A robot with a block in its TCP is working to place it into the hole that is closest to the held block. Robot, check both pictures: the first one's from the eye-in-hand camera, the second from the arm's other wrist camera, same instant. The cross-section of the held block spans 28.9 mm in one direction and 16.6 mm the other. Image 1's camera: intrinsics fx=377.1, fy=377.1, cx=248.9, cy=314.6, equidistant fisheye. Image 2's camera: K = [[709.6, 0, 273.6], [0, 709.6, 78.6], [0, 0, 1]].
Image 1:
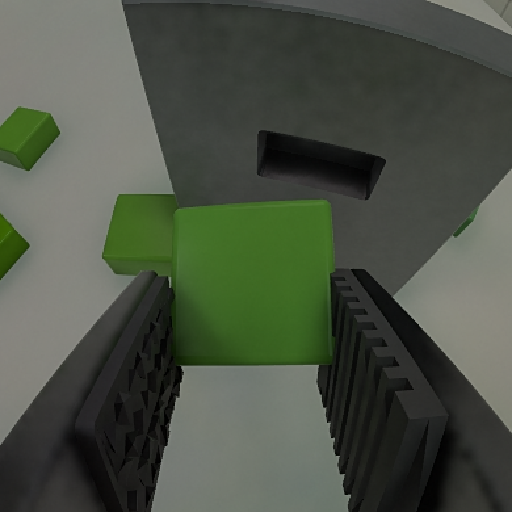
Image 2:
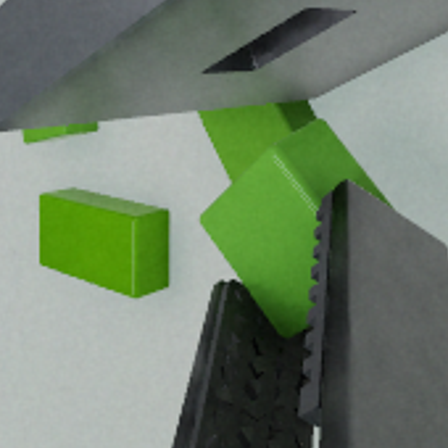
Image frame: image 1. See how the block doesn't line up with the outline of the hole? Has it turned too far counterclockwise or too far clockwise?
counterclockwise
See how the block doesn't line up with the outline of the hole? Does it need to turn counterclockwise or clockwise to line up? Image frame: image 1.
clockwise
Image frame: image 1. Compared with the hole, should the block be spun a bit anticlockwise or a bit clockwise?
clockwise
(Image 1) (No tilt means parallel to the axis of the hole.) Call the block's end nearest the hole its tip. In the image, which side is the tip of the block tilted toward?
Left
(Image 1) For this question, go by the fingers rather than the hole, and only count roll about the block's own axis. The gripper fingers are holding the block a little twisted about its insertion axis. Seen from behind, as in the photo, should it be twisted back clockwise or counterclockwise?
Clockwise
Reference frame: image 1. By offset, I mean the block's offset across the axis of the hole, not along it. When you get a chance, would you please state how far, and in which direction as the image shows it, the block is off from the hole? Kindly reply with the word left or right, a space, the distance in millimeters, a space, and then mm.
left 11 mm
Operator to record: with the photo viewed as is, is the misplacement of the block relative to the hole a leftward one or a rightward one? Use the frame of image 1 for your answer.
Leftward
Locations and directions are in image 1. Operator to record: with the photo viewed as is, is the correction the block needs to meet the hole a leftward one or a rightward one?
Rightward
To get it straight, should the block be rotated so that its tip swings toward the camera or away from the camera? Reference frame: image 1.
Away from the camera
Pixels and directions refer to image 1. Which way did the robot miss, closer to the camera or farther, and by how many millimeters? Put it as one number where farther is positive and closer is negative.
-5 mm
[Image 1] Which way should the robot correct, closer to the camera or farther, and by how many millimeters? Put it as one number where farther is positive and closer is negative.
+5 mm
